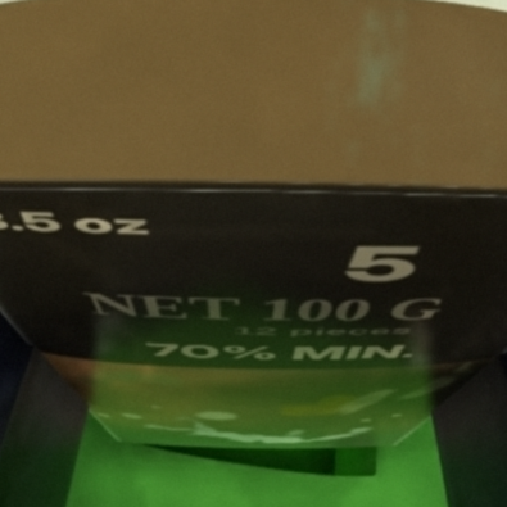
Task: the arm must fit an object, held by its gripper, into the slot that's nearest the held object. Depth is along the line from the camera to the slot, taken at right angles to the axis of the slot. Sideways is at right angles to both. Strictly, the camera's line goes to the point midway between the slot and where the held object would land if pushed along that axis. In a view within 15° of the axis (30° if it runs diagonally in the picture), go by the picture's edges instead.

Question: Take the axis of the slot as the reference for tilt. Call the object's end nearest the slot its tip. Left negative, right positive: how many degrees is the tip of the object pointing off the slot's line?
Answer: 5°
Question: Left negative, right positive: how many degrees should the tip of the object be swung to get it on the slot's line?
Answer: -5°
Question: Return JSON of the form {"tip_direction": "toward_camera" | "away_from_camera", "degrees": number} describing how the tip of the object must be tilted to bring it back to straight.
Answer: {"tip_direction": "toward_camera", "degrees": 8}
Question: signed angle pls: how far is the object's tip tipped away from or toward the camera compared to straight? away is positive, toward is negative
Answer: +8°
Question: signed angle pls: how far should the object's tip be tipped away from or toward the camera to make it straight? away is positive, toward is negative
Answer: -8°
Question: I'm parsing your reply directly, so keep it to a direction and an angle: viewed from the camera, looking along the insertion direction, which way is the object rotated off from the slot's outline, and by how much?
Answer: counterclockwise 7°
